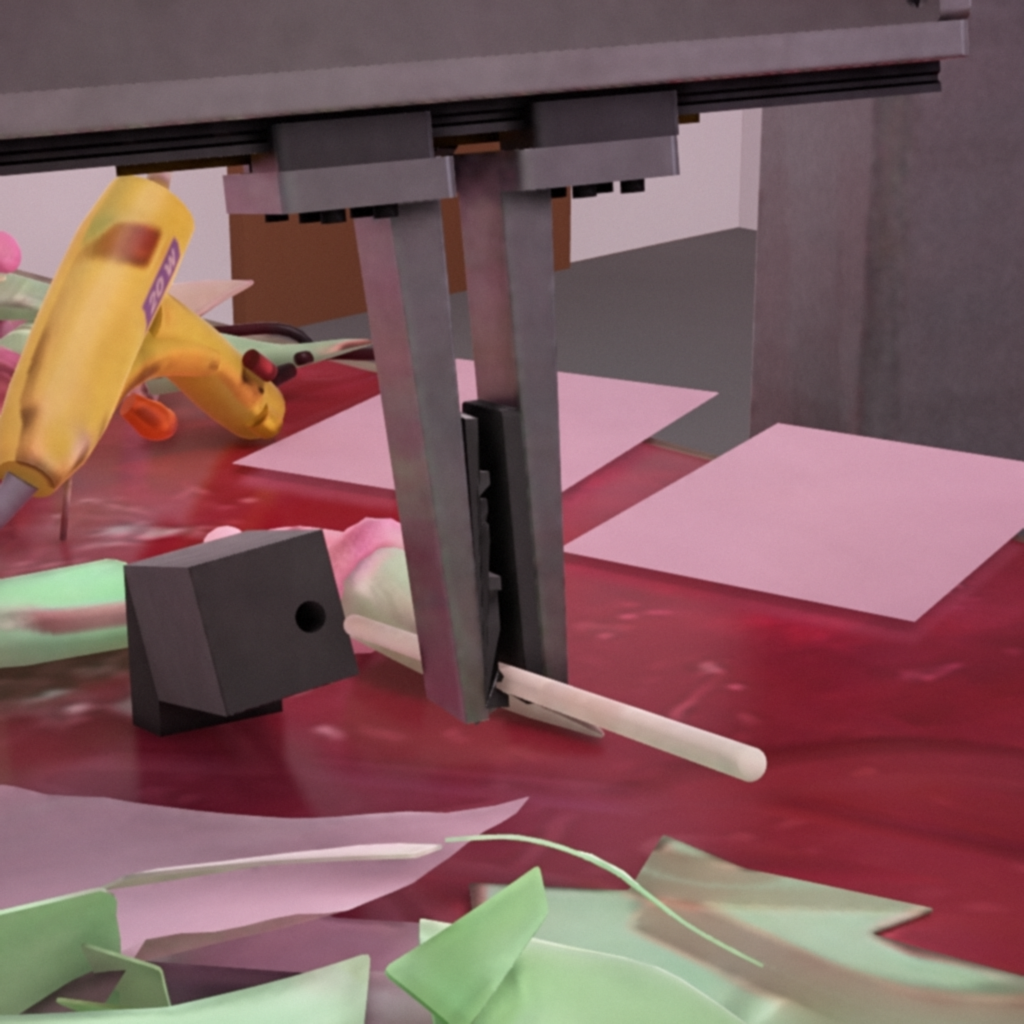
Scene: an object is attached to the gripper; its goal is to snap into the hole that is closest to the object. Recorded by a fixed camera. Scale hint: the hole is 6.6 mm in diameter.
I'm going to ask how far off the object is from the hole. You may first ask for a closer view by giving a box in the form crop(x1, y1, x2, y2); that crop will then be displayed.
crop(240, 510, 430, 700)
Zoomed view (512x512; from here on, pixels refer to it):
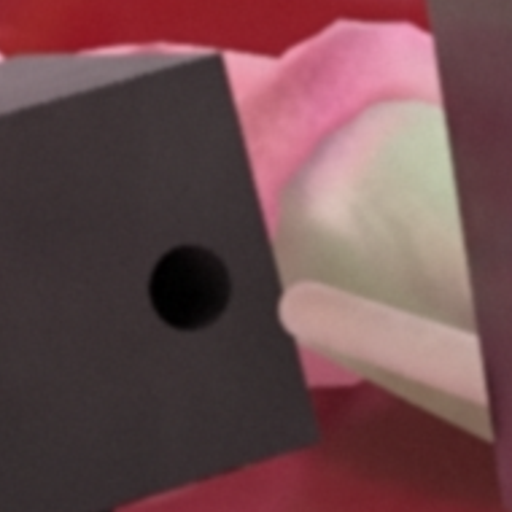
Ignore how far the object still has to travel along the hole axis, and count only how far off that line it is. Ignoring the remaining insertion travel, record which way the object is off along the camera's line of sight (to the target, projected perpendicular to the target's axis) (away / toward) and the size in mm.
Away, 1.8 mm
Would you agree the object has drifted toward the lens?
No
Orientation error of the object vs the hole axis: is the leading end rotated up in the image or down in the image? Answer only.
up
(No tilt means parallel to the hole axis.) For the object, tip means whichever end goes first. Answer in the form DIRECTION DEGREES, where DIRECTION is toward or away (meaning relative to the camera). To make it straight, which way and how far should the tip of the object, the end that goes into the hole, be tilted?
toward 5
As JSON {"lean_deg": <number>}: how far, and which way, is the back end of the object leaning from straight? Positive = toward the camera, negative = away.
{"lean_deg": 5}
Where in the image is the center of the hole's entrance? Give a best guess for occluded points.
(190, 287)
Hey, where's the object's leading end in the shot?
(305, 308)
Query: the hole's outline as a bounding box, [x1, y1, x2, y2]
[149, 244, 230, 331]
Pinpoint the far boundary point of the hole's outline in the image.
(231, 291)
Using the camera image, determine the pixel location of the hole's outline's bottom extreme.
(185, 331)
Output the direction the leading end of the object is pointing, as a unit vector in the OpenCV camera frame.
[-0.35, -0.05, 0.94]
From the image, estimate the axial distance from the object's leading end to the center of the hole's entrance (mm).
20.2 mm
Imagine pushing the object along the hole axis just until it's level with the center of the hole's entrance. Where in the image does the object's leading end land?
(211, 300)
